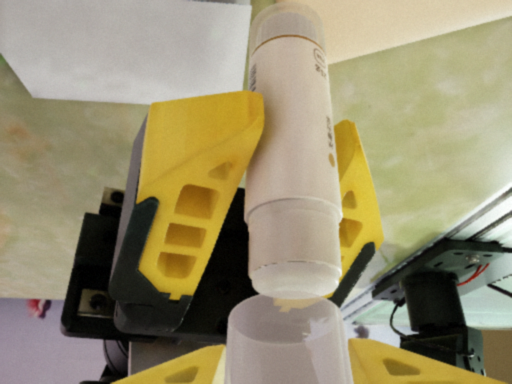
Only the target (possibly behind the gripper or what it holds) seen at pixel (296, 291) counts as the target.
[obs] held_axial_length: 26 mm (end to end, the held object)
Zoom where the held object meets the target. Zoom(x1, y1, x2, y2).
zoom(170, 214, 340, 384)
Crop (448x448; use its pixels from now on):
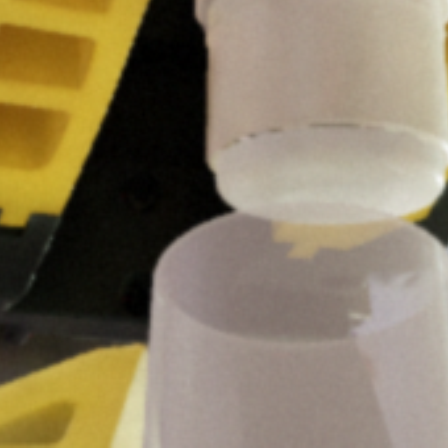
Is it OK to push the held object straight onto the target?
Not yet. Swing the held object's back end 15° away from the camera, pivoting on its leading end. Move the held object 2.9 mm right and 2.6 mm away from the camera. Then push it straight on.
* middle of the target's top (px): (332, 203)
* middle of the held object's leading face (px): (303, 280)
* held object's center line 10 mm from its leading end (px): (308, 398)
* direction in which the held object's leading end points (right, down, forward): [0.00, -0.71, 0.70]
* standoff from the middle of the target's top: 7.2 mm
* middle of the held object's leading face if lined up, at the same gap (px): (337, 285)
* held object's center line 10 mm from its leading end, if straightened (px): (308, 407)
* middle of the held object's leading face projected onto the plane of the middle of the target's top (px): (299, 196)
